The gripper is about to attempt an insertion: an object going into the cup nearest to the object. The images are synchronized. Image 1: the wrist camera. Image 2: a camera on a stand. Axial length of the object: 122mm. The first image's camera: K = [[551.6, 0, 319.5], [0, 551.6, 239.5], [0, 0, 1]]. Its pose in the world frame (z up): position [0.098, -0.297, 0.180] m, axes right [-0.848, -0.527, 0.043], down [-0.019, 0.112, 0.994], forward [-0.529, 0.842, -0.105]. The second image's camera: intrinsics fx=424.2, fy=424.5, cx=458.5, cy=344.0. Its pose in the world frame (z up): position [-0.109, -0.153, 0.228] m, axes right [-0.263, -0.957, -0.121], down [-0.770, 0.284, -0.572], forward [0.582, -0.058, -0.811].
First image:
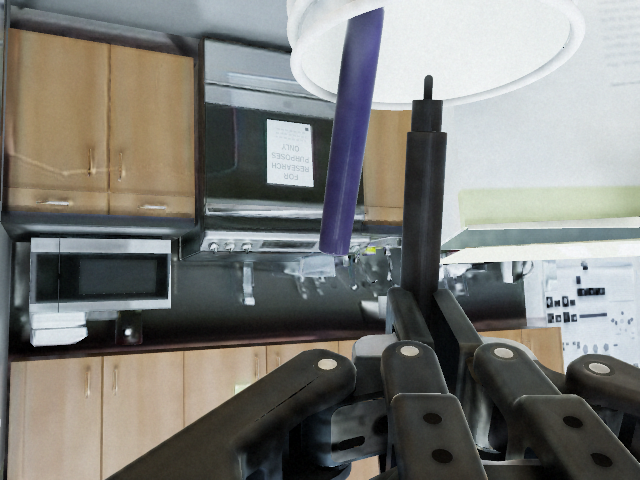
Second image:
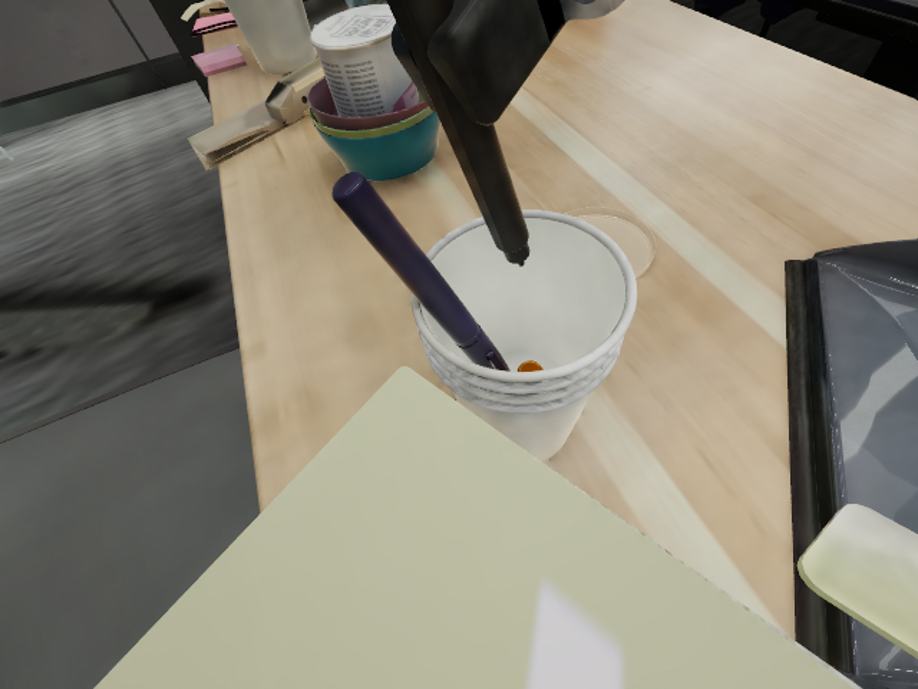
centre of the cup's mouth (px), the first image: (431, 63)
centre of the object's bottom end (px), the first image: (428, 74)
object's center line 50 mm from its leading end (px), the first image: (419, 253)
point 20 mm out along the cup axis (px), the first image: (436, 132)
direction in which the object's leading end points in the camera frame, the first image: [0.02, -0.99, -0.17]
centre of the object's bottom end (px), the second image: (522, 265)
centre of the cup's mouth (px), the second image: (519, 282)
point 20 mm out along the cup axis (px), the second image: (519, 238)
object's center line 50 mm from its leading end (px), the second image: (478, 152)
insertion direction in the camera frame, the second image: [0.12, 0.57, 0.81]
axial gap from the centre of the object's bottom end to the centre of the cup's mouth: 5 mm
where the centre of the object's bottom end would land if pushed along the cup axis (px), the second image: (522, 274)
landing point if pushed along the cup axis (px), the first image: (427, 58)

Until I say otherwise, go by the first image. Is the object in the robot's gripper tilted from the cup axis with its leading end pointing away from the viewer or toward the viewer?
toward

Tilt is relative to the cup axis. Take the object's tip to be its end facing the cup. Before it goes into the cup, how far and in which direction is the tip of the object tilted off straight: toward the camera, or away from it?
14° toward the camera

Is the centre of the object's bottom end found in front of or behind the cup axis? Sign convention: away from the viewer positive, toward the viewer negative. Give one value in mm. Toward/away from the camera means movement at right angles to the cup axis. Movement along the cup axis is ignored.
-4

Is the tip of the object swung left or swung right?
It's swung right.

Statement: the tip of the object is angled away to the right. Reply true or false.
true

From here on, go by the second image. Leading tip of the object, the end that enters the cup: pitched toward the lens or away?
Away

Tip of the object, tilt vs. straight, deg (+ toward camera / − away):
-10°
